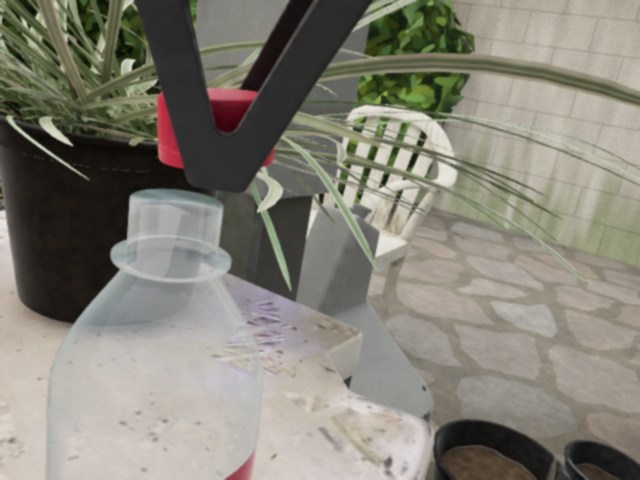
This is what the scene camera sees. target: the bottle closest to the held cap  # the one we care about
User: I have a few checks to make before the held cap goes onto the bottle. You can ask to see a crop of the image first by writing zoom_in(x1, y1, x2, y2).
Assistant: zoom_in(90, 70, 330, 310)
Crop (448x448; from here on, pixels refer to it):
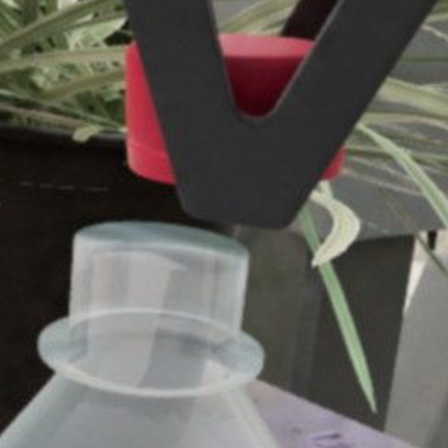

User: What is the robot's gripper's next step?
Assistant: Tilt the held cap's tail end 6.7° to the right, pivoting on its lower end. Shift the held cap 10 mm to the left and 7 mm nearer to the camera. Then push it straight on.
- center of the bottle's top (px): (163, 244)
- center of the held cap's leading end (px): (237, 164)
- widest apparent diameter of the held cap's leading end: 213 px
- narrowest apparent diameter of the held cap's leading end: 45 px
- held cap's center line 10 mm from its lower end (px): (236, 98)
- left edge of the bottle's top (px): (74, 234)
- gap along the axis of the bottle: 12 mm
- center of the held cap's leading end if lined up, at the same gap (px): (171, 165)
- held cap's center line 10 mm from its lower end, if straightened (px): (244, 98)
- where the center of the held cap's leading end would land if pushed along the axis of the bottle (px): (229, 239)
